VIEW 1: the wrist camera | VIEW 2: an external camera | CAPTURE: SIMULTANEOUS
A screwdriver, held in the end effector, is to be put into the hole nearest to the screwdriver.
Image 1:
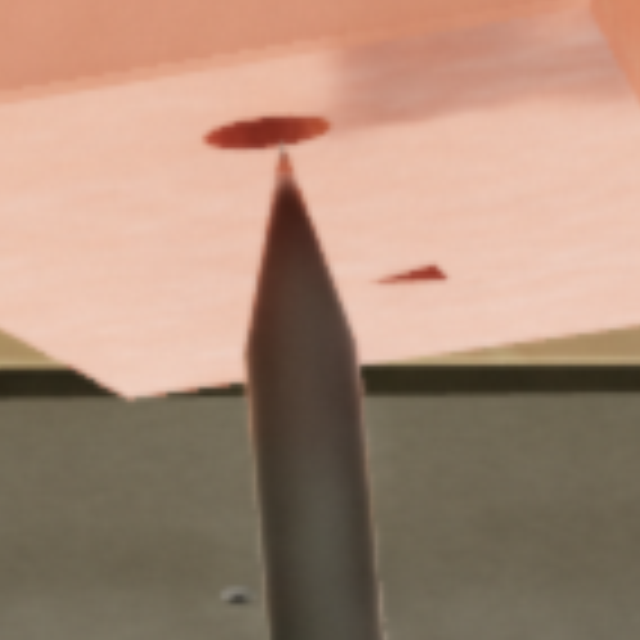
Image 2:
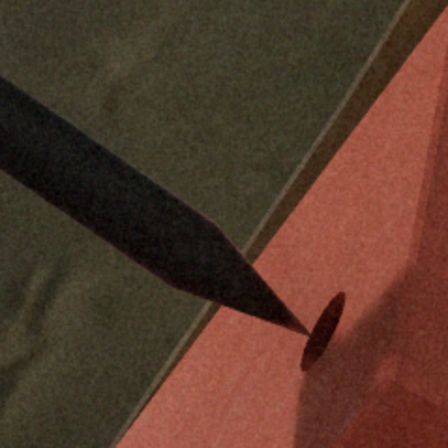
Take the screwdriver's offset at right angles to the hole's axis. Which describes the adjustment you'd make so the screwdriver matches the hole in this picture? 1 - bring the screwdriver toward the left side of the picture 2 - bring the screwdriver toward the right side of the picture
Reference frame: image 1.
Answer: 1
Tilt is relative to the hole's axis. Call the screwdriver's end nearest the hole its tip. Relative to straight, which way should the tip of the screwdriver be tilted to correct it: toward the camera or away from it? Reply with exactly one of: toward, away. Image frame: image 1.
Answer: toward
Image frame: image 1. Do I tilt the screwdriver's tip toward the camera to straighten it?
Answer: Yes.
